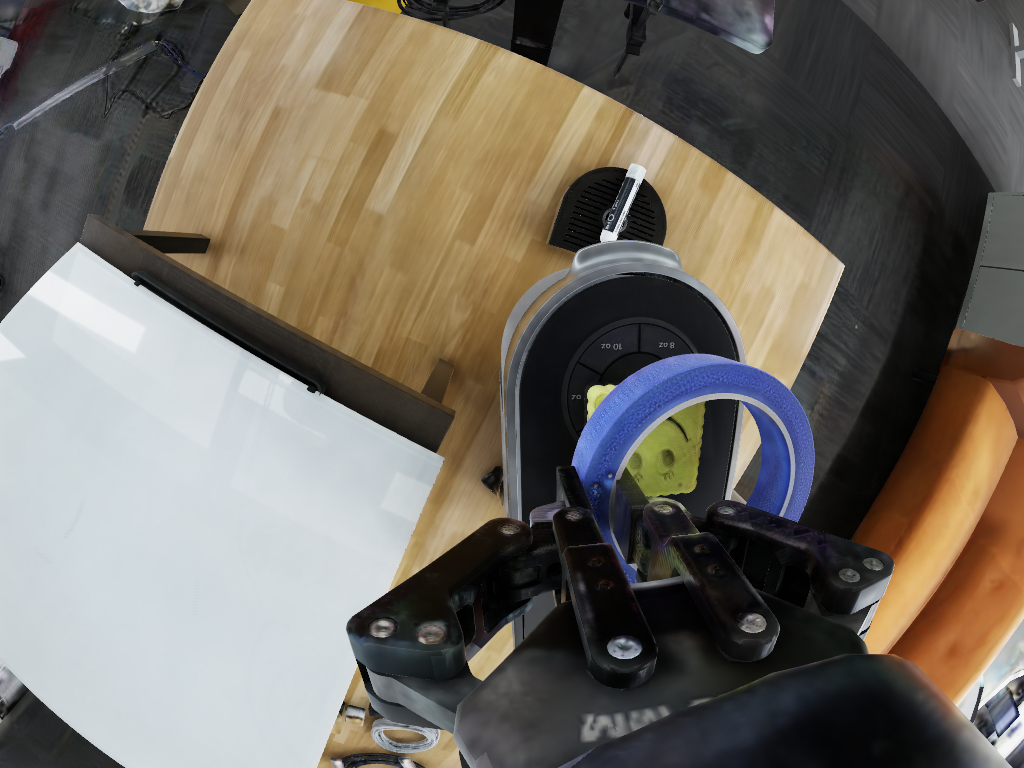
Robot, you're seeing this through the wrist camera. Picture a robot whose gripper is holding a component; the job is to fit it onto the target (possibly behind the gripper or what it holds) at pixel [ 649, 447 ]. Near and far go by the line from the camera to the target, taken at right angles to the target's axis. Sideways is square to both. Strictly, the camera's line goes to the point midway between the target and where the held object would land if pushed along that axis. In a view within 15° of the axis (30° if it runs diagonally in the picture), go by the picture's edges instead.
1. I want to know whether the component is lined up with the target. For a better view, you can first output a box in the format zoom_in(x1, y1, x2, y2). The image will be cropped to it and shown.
zoom_in(520, 310, 860, 650)
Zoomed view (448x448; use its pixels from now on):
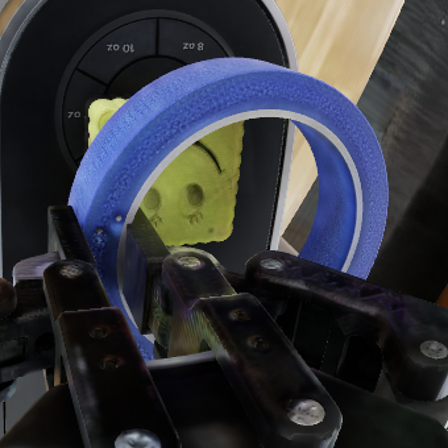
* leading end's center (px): (219, 215)
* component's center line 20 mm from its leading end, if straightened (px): (245, 243)
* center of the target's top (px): (171, 181)
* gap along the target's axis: 8.8 mm
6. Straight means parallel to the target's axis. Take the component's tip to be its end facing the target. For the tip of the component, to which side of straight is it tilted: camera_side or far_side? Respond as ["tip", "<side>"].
["tip", "far_side"]
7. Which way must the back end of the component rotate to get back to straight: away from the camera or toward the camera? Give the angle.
Away from the camera, 3°
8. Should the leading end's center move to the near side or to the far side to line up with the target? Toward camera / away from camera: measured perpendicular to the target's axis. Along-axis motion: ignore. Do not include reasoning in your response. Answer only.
near side
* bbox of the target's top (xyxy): [92, 103, 247, 255]
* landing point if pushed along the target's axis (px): (209, 204)
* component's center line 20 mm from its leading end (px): (244, 240)
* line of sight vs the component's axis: 33°
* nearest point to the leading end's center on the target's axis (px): (180, 192)
